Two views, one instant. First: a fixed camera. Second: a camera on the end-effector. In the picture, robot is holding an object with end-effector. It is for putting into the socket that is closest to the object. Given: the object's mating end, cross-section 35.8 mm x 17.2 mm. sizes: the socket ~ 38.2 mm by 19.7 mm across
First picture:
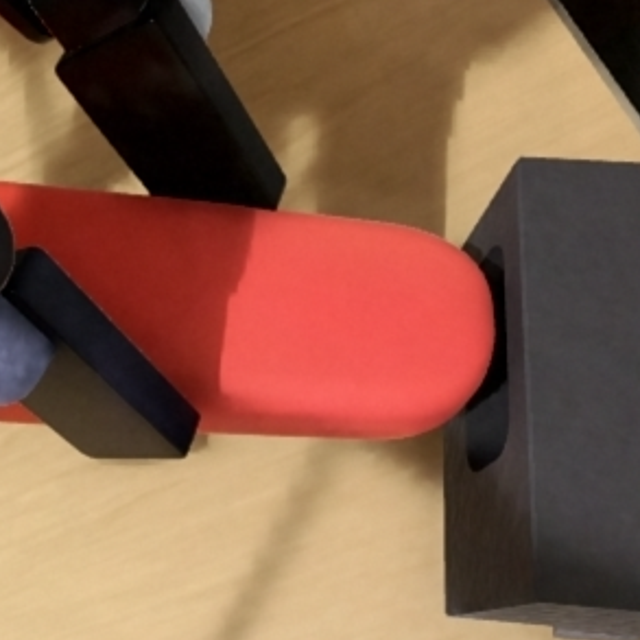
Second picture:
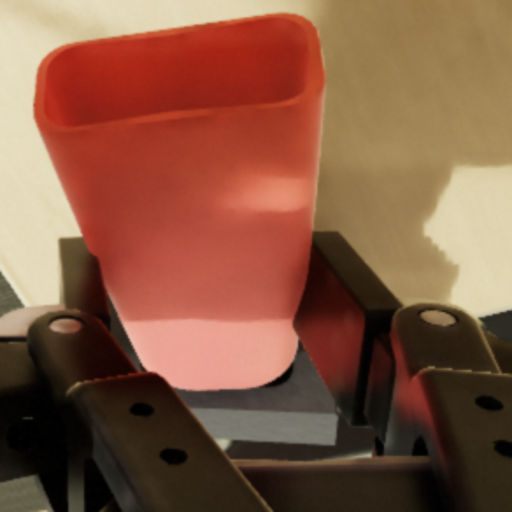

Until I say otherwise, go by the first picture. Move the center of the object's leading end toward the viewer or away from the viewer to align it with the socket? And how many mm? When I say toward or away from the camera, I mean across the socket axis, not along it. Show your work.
The first picture: leading end at [481, 338], socket at [484, 359]
The second picture: leading end at [219, 364], socket at [215, 349]
Let g be the gap along the axis, d the offset away from the first picture's camera, and s the offset downward in the first picture
s ≈ -3.5 mm
In the first picture it looks 0.9 mm out along the axis: 0.95 g + 0.32 d = 0.9
In the second picture it looks 0.4 mm across the axis (right is positive): 0.58 d - 0.81 s = 0.4
Solving: g = 2.4 mm, d = -4.2 mm
Answer: 4.2 mm away

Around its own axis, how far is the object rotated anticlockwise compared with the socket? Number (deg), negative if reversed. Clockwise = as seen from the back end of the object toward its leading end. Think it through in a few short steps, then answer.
Across its leading end, its midline runs from [478, 288] to [483, 391]
Matched to the socket, that would run from [480, 286] to [482, 393]
So it's rolled about 5° anticlockwise
Answer: 5

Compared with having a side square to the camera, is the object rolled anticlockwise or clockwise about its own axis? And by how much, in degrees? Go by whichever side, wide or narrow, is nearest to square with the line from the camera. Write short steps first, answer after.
Across its leading end, its midline runs from [478, 288] to [483, 391]
Square to the camera, that would run from [489, 279] to [472, 396]
So it's rolled about 30° anticlockwise
Answer: 30° anticlockwise

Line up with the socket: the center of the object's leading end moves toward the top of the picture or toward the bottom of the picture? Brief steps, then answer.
Leading end at [481, 338], socket at [484, 359]
Gap along the axis ≈ 2.3 mm
Pushed straight in, it lands at [495, 339]
Its miss has a component of 20.6 px toward the top of the picture
Scale that way ≈ 5.95 px/mm
Offset = 20.6 / 5.95 = 3.5 mm
Answer: Down

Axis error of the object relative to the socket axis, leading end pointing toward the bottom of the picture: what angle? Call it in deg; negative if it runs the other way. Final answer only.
1
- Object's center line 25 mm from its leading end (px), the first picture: [330, 327]
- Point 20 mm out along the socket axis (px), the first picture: [367, 351]
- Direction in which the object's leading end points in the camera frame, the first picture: [0.99, 0.09, -0.06]
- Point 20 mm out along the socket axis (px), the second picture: [208, 312]
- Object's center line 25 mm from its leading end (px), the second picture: [212, 318]
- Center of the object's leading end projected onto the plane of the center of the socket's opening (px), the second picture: [220, 368]
